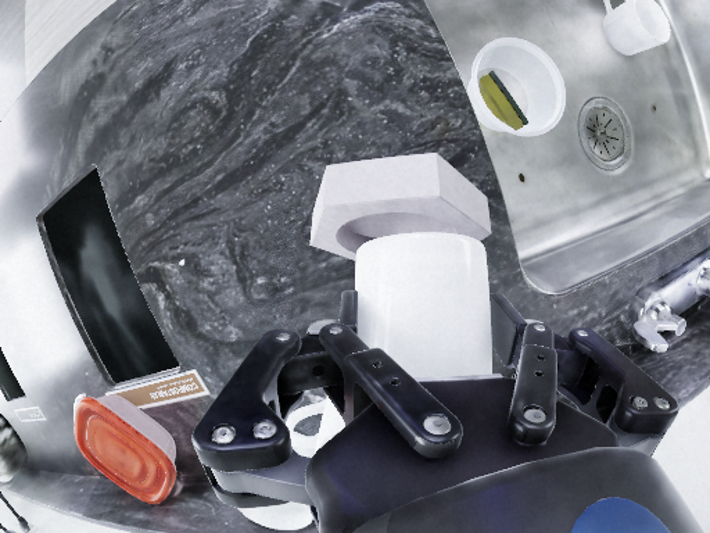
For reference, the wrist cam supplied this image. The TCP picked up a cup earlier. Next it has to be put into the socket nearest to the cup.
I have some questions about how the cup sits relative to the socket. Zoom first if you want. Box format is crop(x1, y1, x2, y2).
crop(290, 90, 590, 390)
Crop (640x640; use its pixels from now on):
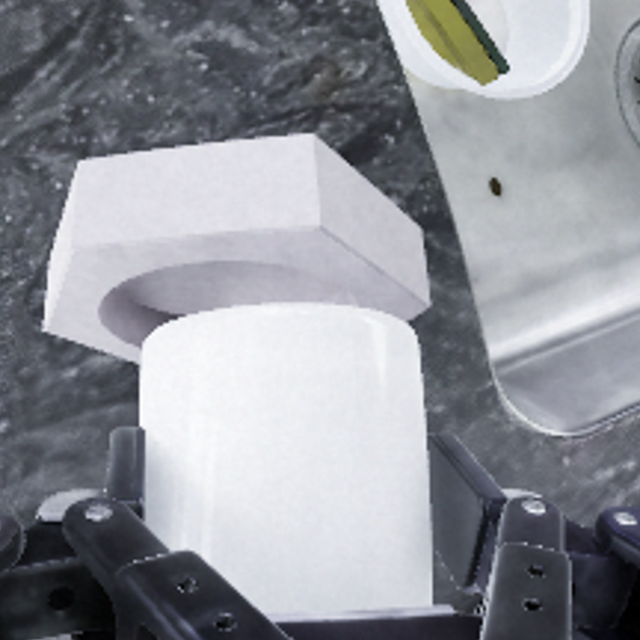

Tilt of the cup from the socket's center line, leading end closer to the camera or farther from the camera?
Closer

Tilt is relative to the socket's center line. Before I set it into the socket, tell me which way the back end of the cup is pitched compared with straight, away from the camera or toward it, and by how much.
Away from the camera by 6.4°

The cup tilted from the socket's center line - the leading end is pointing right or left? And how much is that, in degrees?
Left, 1.0°

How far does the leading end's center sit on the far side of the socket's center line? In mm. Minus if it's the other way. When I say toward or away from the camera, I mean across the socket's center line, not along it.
-13.1

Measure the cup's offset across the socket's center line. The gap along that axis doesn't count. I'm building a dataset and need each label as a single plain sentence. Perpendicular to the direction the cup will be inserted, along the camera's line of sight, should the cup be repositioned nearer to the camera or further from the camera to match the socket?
It should be repositioned further from the camera.
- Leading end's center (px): (279, 339)
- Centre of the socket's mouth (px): (228, 319)
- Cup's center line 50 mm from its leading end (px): (283, 549)
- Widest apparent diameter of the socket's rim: 262 px
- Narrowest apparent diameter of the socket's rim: 100 px
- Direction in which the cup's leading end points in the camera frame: [0.01, -0.98, 0.19]
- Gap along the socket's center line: 10.7 mm
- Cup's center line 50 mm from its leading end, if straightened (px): (280, 549)
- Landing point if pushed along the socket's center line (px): (278, 299)
